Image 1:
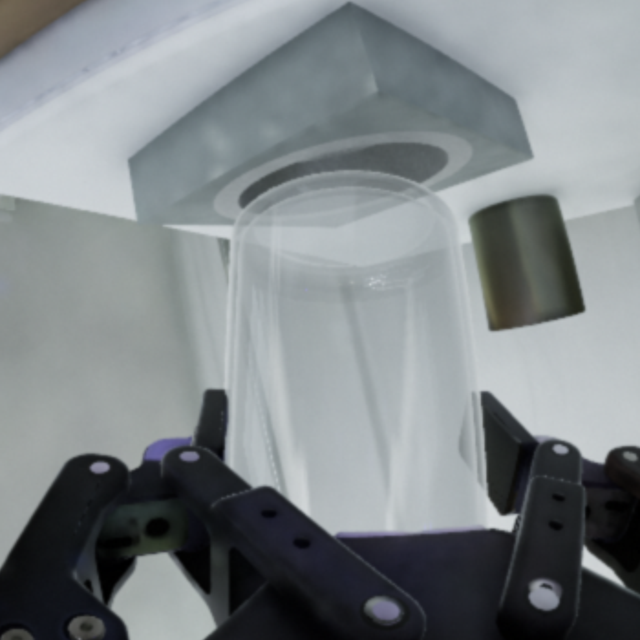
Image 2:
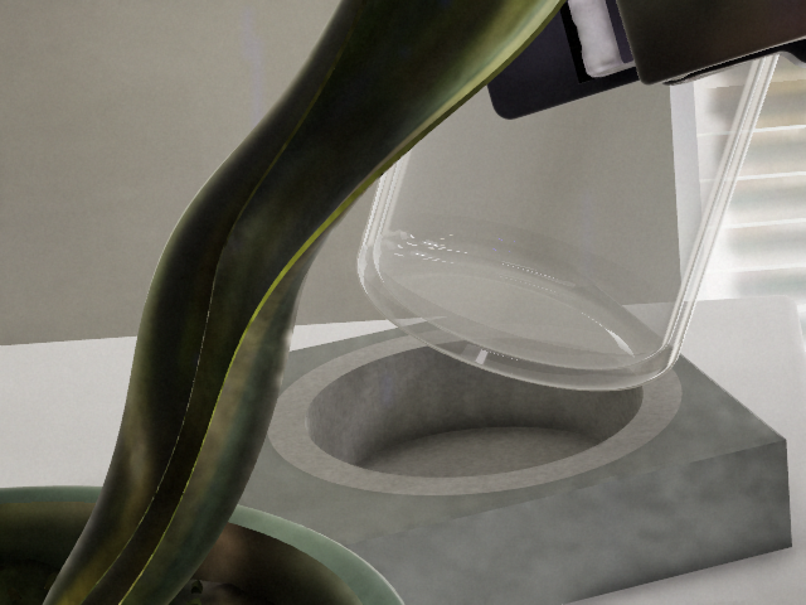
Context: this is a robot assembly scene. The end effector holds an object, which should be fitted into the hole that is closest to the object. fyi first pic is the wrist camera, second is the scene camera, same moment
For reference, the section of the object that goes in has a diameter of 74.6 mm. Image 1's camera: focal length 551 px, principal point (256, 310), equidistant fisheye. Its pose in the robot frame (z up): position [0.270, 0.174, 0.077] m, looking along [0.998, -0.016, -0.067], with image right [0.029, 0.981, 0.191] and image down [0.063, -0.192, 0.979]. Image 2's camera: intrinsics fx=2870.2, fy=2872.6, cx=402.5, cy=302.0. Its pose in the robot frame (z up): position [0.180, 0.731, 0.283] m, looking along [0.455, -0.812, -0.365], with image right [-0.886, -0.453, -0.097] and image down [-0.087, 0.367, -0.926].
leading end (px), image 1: (343, 228)
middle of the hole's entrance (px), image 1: (344, 183)
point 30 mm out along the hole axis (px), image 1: (363, 266)
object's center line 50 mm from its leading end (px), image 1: (351, 375)
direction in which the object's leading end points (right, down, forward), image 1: [0.02, -0.93, 0.36]
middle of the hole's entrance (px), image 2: (473, 404)
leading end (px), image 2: (510, 328)
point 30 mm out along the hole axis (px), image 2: (461, 279)
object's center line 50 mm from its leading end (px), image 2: (574, 118)
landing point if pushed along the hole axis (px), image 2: (517, 398)
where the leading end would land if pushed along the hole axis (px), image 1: (332, 179)
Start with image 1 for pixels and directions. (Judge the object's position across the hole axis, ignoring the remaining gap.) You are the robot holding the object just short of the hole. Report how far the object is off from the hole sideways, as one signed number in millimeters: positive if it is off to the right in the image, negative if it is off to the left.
-3.6 mm
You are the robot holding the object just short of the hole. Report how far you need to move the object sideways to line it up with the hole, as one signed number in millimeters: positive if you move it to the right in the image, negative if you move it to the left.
+3.6 mm
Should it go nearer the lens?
No
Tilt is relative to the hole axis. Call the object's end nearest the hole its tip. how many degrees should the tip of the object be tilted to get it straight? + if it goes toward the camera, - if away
+20°
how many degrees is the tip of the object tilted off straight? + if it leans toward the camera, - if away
-20°
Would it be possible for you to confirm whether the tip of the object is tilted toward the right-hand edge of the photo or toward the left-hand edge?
It is tilted toward the right-hand edge.
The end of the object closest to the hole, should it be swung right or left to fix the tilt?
It should be swung left.
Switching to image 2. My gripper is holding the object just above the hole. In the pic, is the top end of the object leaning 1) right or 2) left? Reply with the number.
1
